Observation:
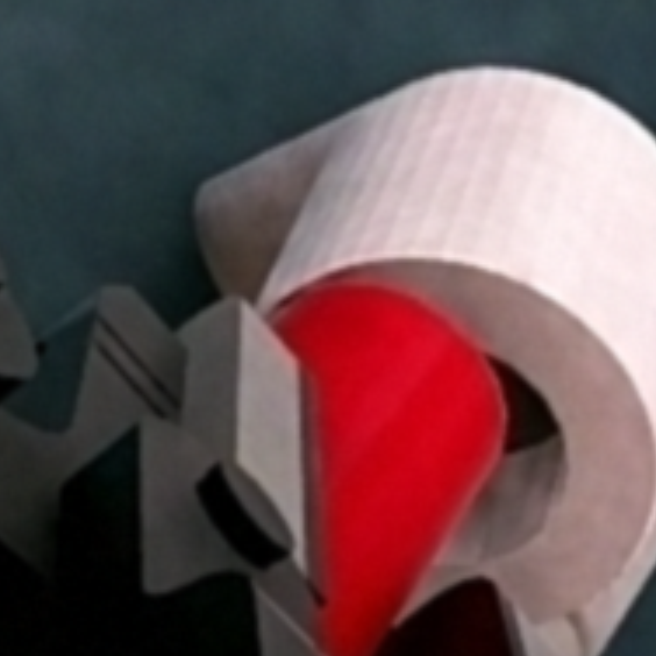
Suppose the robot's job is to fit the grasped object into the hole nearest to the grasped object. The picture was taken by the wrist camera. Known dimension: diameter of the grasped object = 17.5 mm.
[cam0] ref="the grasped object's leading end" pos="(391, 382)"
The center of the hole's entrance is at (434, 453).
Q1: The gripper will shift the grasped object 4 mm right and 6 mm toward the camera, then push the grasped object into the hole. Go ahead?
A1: No. That move goes the wrong way. Swing the grasped object's rear end 10 degrees right and 10 degrees toward the camera, pivoting on its leading end. Shift the grasped object 4 mm right and 6 mm away from the camera. Then slide it straight in.
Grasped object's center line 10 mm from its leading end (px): (327, 471)
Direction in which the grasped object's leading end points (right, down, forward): [0.45, -0.50, 0.74]
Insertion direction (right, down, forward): [0.25, -0.43, 0.87]
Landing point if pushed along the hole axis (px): (399, 360)
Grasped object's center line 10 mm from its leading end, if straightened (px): (360, 463)
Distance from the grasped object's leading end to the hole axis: 8 mm
